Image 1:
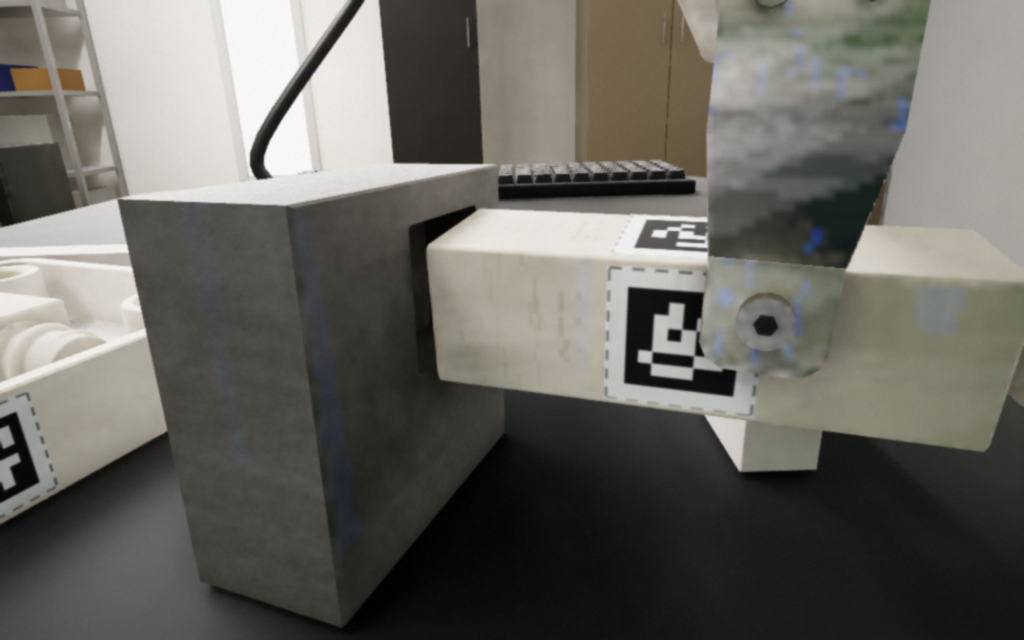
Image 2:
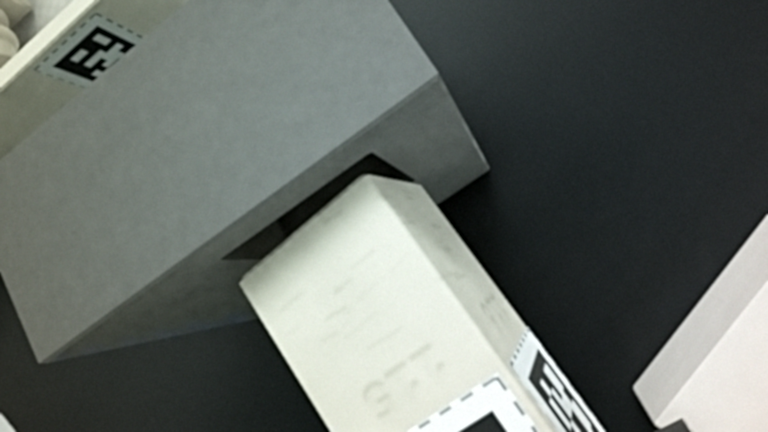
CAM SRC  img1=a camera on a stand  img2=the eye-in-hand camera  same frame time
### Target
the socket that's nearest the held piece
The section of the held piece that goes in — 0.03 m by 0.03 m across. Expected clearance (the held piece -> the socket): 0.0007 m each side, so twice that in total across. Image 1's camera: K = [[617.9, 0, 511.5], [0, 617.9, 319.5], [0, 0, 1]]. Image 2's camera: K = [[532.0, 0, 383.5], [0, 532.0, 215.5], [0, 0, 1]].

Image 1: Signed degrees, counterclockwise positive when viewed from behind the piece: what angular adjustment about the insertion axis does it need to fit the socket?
-6
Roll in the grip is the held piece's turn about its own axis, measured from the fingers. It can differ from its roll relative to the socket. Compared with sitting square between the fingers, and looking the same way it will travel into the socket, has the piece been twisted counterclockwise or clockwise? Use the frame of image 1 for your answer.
counterclockwise
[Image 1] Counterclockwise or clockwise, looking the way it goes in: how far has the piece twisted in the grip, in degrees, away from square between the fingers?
counterclockwise, 6 degrees
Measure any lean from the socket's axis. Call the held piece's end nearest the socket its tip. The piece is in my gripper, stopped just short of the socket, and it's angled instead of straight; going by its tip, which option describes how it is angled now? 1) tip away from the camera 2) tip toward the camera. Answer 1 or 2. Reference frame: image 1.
2
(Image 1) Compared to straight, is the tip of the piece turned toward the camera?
Yes
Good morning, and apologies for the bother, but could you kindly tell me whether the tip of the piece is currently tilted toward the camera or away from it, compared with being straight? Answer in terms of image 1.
Toward
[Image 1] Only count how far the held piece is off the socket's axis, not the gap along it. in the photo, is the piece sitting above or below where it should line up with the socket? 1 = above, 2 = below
2
